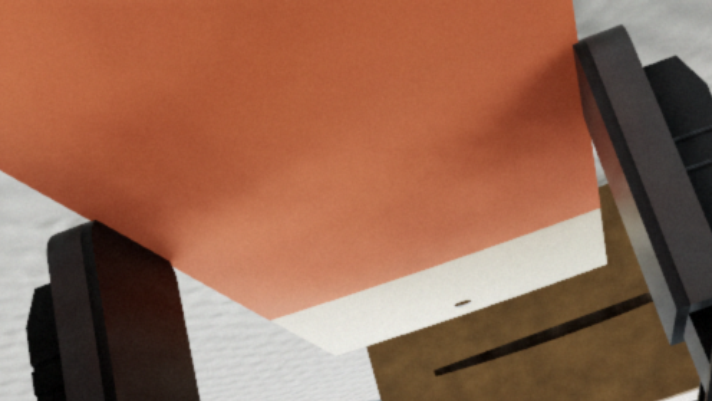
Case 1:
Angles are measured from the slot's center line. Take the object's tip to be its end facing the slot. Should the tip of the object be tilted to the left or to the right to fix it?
The tip should be tilted to the right.
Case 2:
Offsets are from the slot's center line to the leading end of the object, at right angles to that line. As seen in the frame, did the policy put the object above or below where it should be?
Above
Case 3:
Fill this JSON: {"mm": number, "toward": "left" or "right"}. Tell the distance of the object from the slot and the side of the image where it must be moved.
{"mm": 10, "toward": "right"}
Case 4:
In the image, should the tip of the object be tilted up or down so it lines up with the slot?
up
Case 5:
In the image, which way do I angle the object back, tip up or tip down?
Tip up
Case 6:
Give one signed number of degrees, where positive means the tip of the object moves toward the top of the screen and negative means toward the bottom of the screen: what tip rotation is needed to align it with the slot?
5
